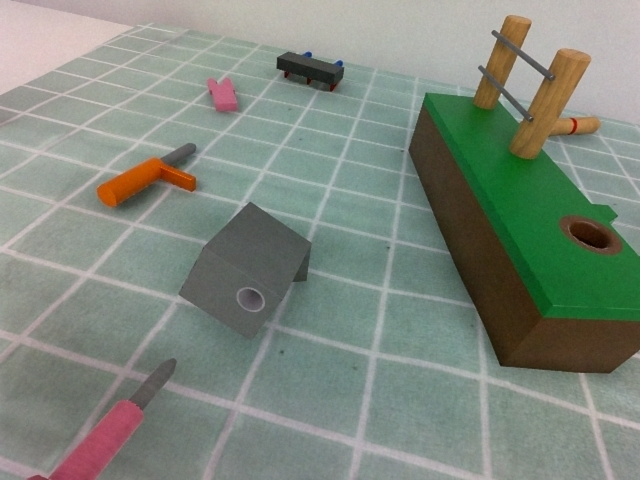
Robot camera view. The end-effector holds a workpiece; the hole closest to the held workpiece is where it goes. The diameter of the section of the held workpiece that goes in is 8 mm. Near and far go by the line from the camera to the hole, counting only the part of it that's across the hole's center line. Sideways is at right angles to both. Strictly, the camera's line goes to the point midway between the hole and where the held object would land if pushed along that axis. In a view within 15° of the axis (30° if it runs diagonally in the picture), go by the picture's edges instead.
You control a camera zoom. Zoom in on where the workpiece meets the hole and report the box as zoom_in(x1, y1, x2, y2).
zoom_in(80, 230, 310, 460)
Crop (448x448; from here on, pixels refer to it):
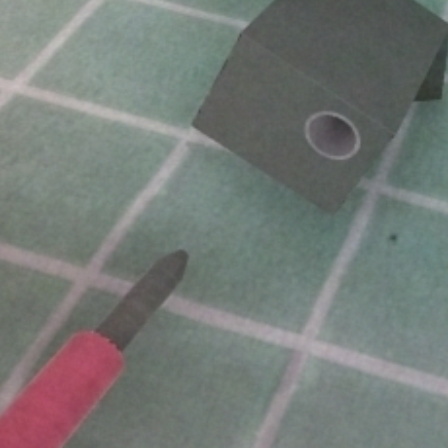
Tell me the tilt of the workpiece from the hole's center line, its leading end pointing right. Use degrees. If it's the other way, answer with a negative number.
3
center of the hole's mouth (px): [332, 135]
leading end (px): [183, 253]
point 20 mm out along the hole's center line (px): [288, 205]
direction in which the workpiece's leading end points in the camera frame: [0.25, -0.40, 0.88]
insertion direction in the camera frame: [0.21, -0.45, 0.87]
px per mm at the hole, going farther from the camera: 3.9
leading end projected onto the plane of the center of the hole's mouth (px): [279, 125]
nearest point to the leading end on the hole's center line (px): [248, 268]
